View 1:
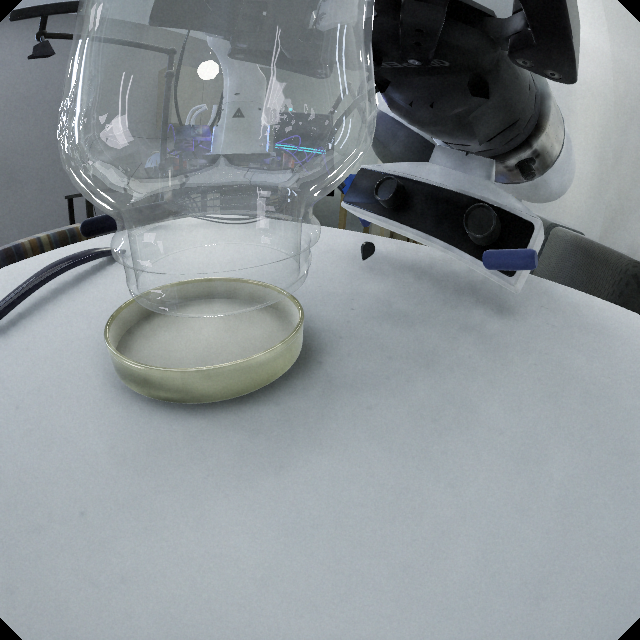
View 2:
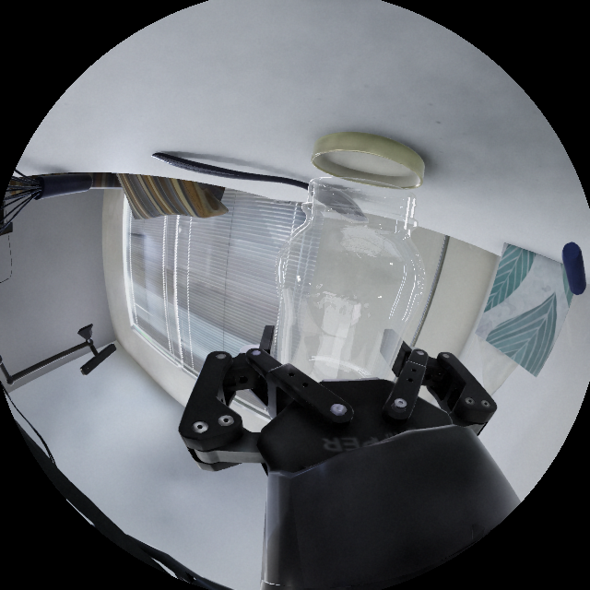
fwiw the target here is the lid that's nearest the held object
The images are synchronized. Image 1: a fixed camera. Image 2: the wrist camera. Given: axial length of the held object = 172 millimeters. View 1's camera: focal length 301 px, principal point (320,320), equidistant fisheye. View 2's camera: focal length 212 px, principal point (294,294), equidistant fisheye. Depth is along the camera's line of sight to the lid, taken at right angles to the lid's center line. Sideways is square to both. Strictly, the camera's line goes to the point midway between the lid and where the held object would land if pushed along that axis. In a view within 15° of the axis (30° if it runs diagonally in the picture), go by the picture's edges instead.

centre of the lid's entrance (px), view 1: (202,310)
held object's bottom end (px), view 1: (217,270)
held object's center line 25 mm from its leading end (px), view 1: (214,193)
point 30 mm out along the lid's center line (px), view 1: (196,216)
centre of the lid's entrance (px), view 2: (366,172)
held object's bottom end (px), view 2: (363,187)
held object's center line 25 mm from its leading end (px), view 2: (358,231)
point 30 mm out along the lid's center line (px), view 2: (358,220)
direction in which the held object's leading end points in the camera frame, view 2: [0.07, -0.92, -0.39]
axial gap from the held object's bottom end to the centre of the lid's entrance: 11.3 mm
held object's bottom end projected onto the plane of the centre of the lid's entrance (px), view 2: (366,168)
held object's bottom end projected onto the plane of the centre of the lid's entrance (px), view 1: (219,303)

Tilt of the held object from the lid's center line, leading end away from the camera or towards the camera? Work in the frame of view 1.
away

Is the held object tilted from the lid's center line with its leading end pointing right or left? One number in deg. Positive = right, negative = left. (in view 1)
+1.7

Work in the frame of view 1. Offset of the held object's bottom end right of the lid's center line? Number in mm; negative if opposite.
+6.0

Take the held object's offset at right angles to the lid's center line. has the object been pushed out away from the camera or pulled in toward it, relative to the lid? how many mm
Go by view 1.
pushed out away from the camera, 4.6 mm

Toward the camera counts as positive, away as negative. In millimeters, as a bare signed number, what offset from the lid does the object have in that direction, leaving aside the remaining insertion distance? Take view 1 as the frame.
-4.6

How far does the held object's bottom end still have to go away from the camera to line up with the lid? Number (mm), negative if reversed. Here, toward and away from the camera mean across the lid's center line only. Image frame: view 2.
+7.5
